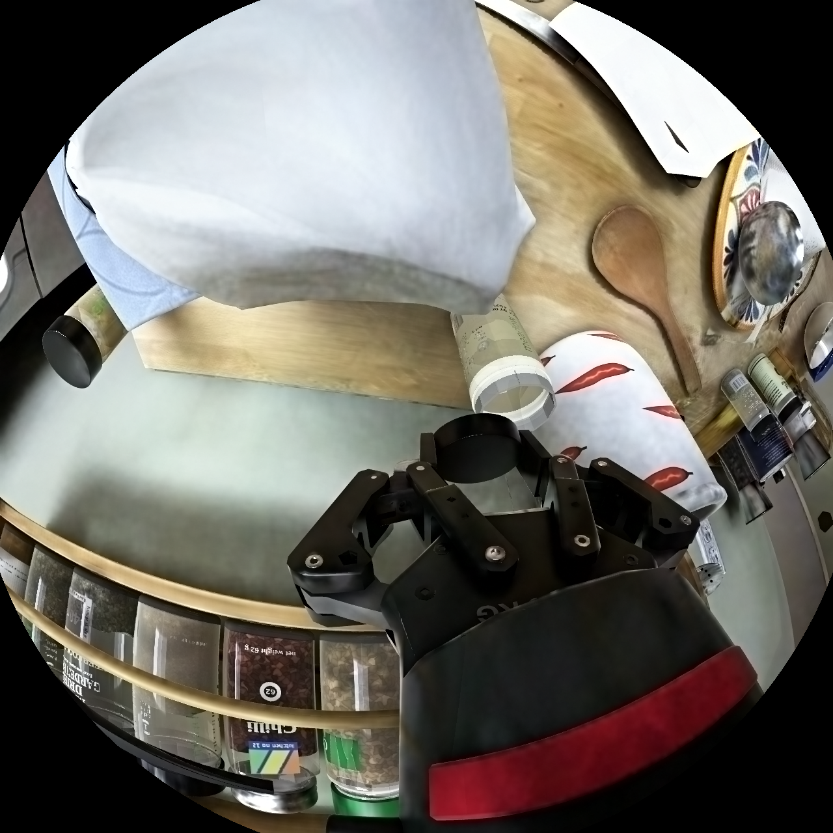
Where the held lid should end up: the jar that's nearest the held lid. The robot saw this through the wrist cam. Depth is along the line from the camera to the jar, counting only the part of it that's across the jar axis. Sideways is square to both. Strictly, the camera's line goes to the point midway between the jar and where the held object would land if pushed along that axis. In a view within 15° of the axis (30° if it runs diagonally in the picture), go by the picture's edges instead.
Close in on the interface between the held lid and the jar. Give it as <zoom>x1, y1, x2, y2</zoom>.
<zoom>360, 320, 600, 560</zoom>
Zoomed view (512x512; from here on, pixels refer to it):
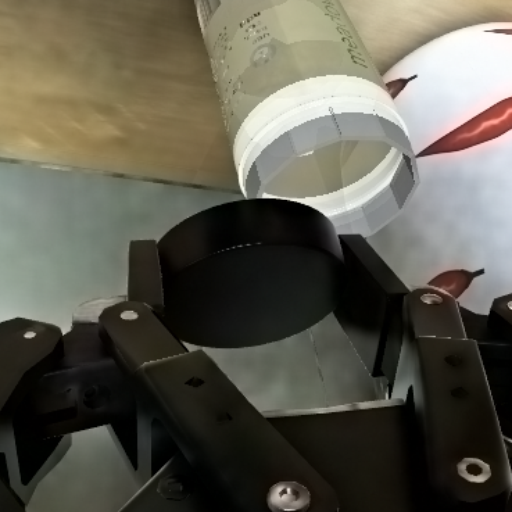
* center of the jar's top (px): (337, 198)
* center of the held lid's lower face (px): (244, 260)
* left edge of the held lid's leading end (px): (153, 283)
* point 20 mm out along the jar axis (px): (359, 263)
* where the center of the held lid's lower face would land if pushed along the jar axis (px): (241, 248)

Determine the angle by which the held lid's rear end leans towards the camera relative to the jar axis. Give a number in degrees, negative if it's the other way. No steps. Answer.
1

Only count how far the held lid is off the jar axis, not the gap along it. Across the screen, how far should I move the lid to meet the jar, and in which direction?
27.5 mm to the right

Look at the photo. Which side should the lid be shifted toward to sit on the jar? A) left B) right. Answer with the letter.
B

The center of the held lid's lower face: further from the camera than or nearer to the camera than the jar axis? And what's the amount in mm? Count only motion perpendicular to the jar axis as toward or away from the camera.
further, 9.9 mm

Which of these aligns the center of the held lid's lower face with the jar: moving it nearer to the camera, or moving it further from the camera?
nearer
